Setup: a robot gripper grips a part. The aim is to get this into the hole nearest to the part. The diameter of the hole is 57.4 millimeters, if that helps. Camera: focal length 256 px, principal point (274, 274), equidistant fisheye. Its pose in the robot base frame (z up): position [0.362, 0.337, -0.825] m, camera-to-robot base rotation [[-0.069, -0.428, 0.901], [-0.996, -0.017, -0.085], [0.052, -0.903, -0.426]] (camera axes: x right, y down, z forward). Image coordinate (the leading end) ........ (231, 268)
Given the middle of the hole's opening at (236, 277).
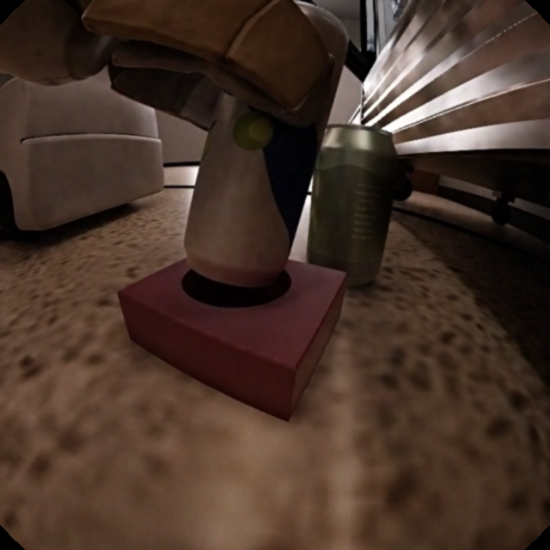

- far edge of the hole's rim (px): (235, 257)
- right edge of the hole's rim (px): (290, 276)
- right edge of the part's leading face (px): (275, 276)
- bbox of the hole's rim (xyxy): [181, 257, 291, 307]
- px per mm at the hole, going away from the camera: 0.8
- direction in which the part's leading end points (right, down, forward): [-0.26, 0.91, 0.31]
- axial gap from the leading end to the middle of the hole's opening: 5.4 mm
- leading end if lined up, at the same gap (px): (236, 268)
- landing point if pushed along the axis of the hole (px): (231, 277)

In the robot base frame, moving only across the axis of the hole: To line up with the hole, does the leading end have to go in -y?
yes

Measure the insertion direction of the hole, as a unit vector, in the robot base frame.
[0.00, 0.00, -1.00]

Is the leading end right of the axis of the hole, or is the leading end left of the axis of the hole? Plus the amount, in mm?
2.3 mm left

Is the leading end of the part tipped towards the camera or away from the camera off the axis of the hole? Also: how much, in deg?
4.2 degrees towards

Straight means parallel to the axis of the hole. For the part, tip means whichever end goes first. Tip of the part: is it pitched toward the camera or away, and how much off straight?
Toward, 4.2°

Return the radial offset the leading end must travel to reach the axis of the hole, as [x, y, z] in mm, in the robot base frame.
[-0.4, -2.4, 0.0]

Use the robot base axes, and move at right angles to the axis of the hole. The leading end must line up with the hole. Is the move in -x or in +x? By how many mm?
0.4 mm -x

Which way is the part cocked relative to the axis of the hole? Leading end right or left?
left

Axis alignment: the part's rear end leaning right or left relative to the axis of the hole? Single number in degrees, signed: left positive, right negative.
-13.0
